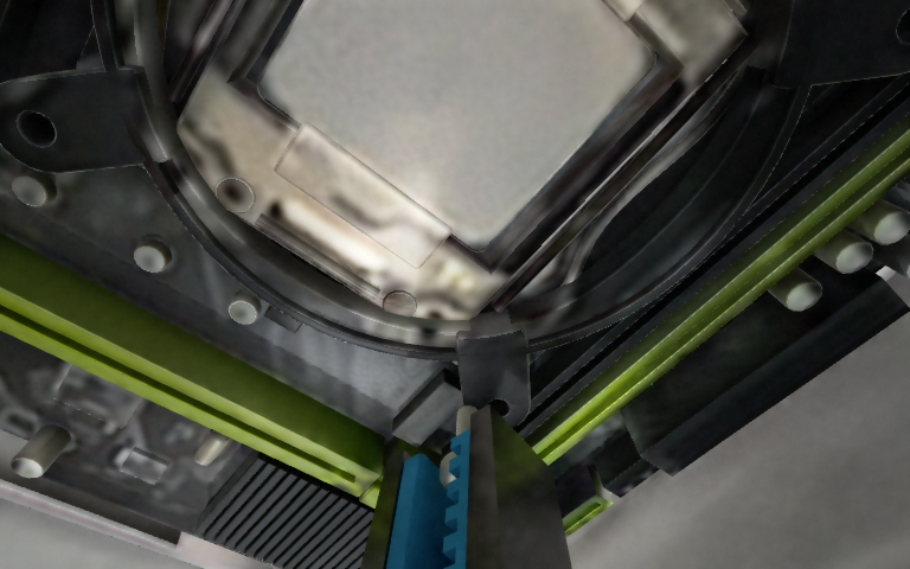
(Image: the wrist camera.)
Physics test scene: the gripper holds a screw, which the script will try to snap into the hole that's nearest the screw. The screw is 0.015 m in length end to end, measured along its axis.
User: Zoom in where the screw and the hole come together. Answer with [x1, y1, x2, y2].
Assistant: [410, 330, 560, 480]
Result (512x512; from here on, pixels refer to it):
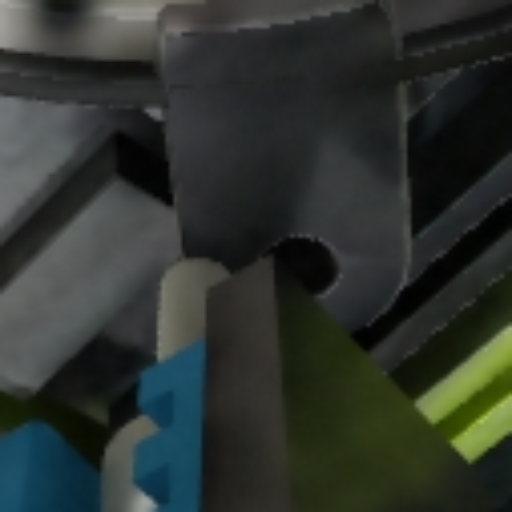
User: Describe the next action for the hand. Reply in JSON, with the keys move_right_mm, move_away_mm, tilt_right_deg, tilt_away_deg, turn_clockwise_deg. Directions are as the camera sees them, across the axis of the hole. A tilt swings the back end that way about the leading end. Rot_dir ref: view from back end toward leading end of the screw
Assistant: {"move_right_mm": 5.3, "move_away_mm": 0.5, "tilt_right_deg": 5, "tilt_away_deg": 0, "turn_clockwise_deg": 0}
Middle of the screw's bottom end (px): [198, 281]
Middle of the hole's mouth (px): [297, 270]
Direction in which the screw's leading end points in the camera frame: [0.04, -0.49, 0.87]
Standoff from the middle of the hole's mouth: 0.05 cm
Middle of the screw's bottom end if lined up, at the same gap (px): [298, 276]
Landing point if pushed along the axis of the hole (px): [197, 275]
